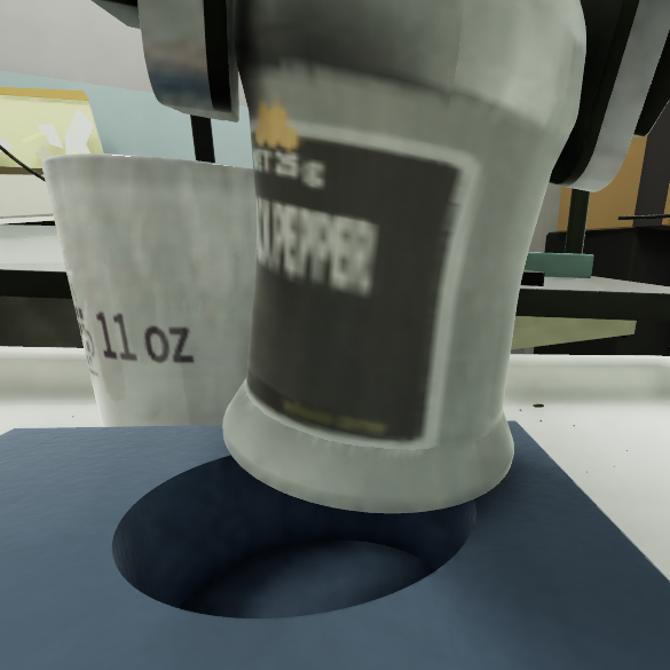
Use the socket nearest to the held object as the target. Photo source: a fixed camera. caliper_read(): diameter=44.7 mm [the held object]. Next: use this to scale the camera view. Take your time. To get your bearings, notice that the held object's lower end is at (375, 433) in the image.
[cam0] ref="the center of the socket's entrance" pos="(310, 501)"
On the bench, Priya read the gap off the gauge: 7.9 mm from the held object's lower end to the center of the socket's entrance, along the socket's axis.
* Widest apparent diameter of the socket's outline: 365 px
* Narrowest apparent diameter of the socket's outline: 171 px
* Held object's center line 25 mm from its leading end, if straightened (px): (373, 270)
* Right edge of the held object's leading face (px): (504, 440)
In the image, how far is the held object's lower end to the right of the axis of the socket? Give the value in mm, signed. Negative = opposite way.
10.2
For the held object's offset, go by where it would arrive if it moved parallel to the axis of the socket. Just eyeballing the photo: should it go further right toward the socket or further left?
It should go further left.
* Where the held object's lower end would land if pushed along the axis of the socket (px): (375, 477)
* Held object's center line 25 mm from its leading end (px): (392, 273)
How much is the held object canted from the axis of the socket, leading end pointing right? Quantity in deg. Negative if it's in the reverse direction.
-5
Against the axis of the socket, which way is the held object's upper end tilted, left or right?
Right
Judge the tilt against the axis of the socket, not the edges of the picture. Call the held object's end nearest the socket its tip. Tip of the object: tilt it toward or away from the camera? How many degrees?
Toward, 7°
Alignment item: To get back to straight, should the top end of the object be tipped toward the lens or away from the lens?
The top end should be tipped 7° away from the lens.
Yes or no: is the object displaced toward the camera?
No
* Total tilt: 9°
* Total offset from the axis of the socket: 12.4 mm
